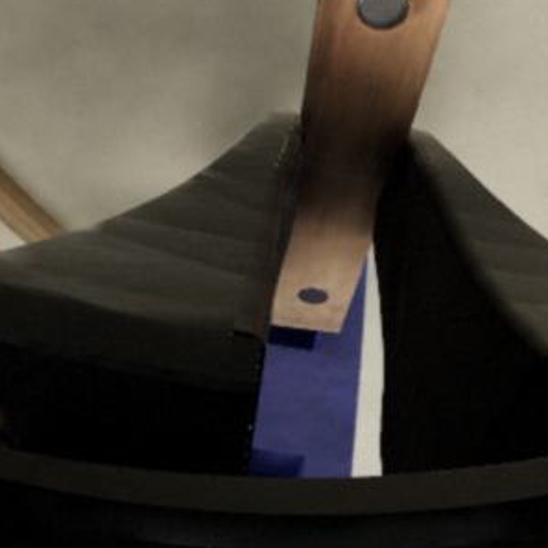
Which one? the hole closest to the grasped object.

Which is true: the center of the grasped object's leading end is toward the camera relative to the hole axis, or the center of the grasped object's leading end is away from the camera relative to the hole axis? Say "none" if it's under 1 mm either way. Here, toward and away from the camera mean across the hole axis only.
away
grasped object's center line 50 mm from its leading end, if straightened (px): x=334, y=188
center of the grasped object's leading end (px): x=305, y=317
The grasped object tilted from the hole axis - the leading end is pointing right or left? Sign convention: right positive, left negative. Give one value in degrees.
0
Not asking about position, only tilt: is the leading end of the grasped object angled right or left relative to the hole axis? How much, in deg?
0°
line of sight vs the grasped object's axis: 29°
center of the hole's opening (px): x=276, y=322
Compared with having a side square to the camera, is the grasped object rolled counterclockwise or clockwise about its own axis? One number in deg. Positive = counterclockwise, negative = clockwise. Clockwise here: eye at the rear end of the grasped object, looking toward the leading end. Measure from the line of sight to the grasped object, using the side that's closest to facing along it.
7
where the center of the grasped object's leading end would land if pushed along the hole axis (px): x=305, y=321
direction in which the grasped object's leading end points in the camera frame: [-0.12, 0.71, 0.69]
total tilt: 0°
